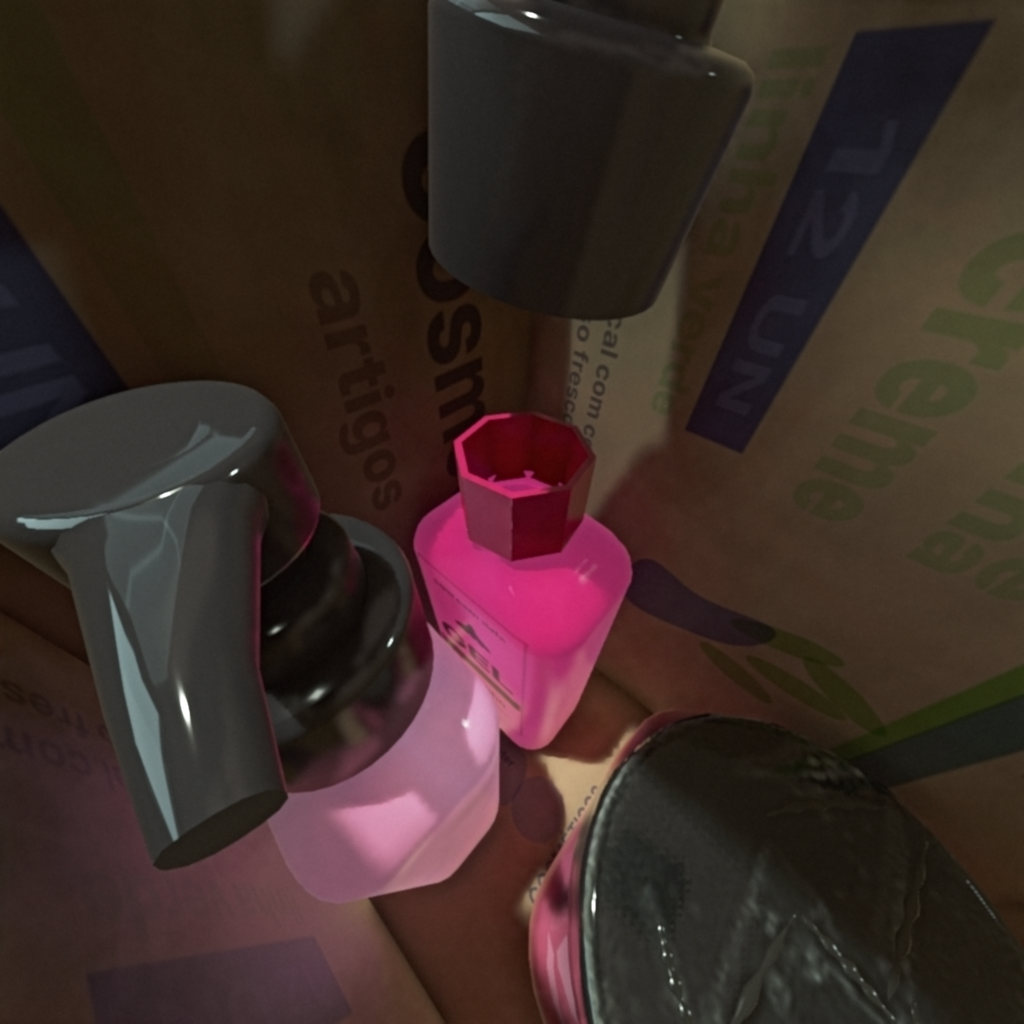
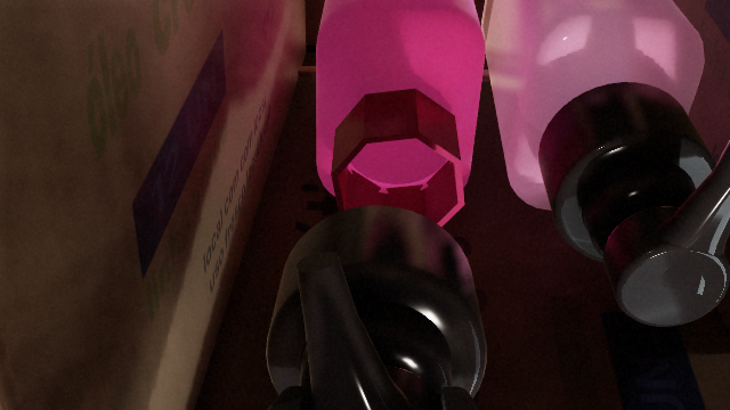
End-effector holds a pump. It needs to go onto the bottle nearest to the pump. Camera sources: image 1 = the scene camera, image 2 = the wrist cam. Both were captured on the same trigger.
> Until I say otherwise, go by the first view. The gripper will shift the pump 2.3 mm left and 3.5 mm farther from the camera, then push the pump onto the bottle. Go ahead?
No. That move goes the wrong way. Tilt the pump's back end 9.6 deg left and 7.4 deg farther from the camera, pivoting on its leading end. Shift the pump 2.3 mm left and 3.5 mm closer to the camera. Then guide it straight on.
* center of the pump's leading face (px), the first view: (547, 257)
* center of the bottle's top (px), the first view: (523, 448)
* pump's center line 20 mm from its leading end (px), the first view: (592, 55)
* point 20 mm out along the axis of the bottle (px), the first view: (527, 353)
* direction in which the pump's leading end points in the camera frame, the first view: [-0.17, 0.58, 0.80]
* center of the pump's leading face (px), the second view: (377, 293)
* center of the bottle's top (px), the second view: (398, 190)
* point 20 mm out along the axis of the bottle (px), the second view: (399, 248)
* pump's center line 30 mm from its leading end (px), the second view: (375, 394)
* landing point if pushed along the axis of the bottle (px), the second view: (379, 190)
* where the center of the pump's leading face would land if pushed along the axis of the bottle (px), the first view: (535, 439)
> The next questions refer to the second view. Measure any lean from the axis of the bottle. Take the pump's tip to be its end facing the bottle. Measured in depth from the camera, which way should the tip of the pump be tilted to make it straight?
Toward the camera
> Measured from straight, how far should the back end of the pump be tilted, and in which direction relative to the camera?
12.1°, away from the camera
